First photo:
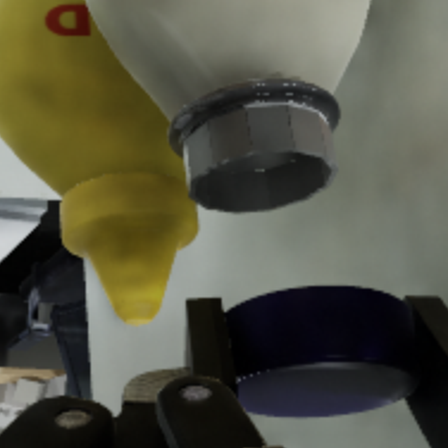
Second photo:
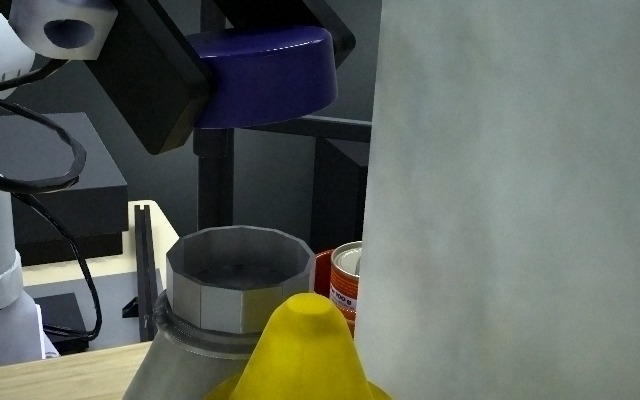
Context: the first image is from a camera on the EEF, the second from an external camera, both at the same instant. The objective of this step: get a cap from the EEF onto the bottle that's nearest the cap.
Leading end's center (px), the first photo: (312, 324)
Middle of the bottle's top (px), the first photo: (262, 183)
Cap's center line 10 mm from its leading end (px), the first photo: (317, 371)
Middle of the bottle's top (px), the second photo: (242, 254)
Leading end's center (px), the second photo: (248, 103)
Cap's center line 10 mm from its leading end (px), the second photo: (242, 58)
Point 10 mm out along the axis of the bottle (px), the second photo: (242, 214)
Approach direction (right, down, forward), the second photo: [-0.06, 0.93, 0.36]
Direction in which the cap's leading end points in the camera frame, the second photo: [0.08, 0.93, 0.36]
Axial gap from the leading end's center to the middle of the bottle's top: 34 mm
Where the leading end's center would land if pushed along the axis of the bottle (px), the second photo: (244, 243)
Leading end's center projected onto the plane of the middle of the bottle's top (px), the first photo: (285, 175)
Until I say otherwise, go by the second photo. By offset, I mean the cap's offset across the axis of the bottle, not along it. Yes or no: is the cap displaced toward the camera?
No
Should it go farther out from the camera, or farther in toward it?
Farther in toward the camera, 6 mm.
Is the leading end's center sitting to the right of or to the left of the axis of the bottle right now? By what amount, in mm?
Right, 1 mm
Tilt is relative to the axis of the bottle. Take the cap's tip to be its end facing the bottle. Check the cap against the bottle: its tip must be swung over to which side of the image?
Left
